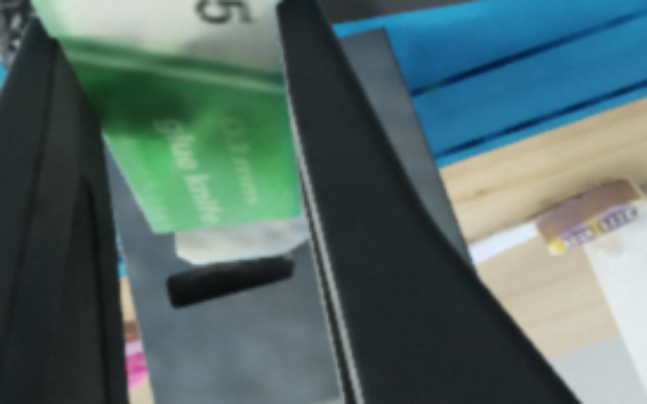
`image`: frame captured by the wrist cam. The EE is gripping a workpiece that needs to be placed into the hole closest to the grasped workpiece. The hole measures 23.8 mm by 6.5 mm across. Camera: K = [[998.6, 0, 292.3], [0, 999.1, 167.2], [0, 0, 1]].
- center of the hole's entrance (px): [232, 276]
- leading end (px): [242, 259]
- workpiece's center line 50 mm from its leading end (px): [203, 103]
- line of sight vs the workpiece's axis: 21°
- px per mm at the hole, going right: 5.6
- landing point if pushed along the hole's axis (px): [253, 306]
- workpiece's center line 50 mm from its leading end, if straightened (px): [205, 102]
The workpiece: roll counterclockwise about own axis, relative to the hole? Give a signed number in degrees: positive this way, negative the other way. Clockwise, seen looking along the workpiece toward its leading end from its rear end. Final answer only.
-7
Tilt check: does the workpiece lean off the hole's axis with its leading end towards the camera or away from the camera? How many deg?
0°
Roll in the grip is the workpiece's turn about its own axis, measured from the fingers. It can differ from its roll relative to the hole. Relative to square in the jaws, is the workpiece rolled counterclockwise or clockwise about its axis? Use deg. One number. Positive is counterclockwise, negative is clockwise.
0
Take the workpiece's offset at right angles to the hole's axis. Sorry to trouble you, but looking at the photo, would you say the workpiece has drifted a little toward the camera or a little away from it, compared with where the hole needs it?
toward
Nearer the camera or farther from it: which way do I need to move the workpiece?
Farther from it.
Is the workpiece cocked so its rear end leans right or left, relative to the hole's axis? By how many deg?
0°
